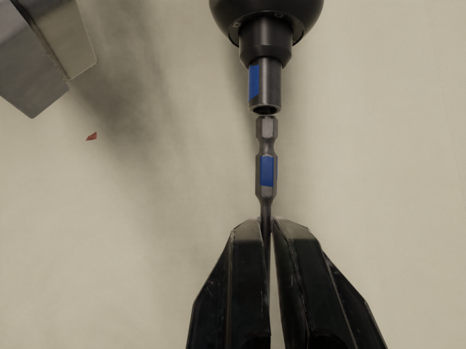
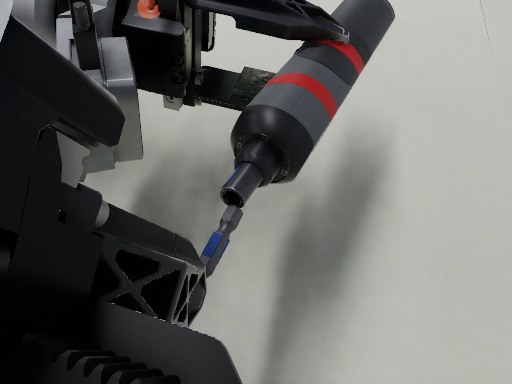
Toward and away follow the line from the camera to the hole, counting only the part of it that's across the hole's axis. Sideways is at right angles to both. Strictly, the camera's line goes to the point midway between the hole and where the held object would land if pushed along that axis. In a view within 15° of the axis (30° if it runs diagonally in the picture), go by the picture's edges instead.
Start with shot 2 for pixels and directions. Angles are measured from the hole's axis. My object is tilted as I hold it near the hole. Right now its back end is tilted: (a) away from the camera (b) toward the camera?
a

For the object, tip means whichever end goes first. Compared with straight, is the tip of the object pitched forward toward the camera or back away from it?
The tip is pitched forward toward the camera.

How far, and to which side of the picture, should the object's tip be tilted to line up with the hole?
6.8° to the right

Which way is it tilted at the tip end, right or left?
left

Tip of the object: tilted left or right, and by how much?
Left by 6.8°

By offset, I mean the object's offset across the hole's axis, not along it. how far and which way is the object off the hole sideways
4 mm right

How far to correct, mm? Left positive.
4 mm

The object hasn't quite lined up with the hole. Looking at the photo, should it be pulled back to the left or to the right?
It should be pulled back to the left.

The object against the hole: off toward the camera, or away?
away

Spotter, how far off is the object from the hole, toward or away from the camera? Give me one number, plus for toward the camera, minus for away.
-3 mm

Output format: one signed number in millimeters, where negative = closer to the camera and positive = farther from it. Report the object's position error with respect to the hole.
3
